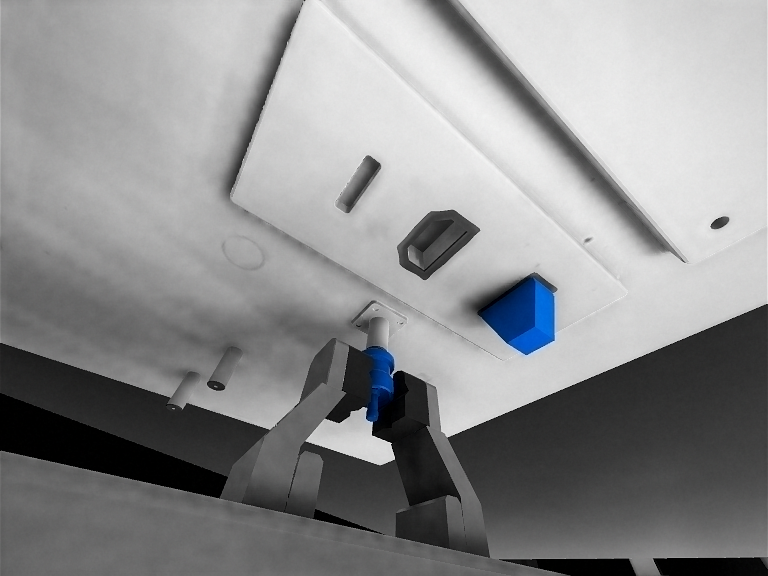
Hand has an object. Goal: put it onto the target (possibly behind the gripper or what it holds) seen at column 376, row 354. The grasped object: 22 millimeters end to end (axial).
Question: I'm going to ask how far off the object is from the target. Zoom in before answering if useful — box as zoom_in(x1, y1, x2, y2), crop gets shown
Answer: zoom_in(320, 340, 440, 460)
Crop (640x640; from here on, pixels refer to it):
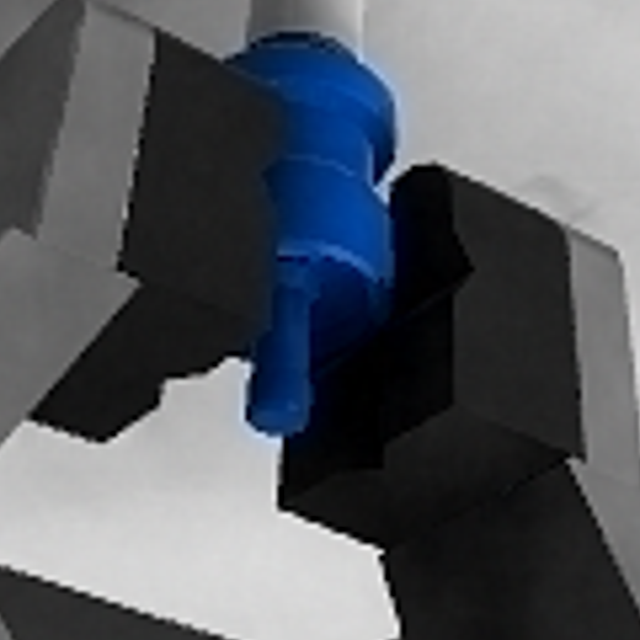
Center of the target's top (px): [299, 75]
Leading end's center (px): [290, 110]
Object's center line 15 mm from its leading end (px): [282, 309]
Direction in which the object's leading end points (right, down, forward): [0.01, -0.60, 0.80]
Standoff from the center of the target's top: 3.1 mm
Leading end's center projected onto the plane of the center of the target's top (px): [294, 73]
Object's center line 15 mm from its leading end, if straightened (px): [269, 318]
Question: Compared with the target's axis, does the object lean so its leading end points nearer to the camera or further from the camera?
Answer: Further
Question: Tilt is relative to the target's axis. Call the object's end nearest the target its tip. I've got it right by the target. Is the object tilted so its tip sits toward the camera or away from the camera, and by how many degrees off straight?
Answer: Tip away from the camera, 4°
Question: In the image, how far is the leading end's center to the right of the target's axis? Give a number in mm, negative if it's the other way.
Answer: -0.4
